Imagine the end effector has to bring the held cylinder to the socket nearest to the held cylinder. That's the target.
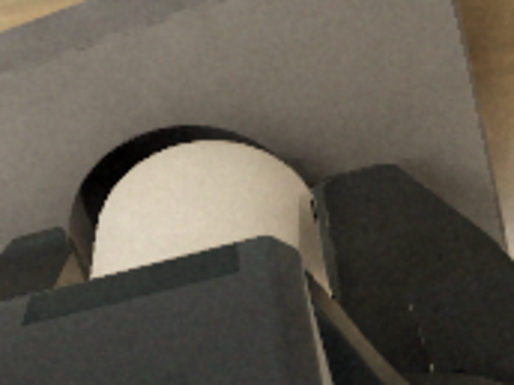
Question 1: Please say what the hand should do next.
Move the held cylinder 2.8 mm to the left. Then guide it straight in.
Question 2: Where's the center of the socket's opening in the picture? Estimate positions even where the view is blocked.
(188, 234)
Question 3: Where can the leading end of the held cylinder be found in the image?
(209, 239)
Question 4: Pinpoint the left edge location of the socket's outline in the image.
(69, 237)
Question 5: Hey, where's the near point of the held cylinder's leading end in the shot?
(207, 136)
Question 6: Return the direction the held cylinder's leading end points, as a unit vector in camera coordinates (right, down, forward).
[-0.07, -0.53, 0.84]
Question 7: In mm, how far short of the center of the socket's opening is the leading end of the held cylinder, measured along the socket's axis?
1.9 mm
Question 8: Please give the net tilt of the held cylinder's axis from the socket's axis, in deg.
1
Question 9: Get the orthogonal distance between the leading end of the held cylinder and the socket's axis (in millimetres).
2.8
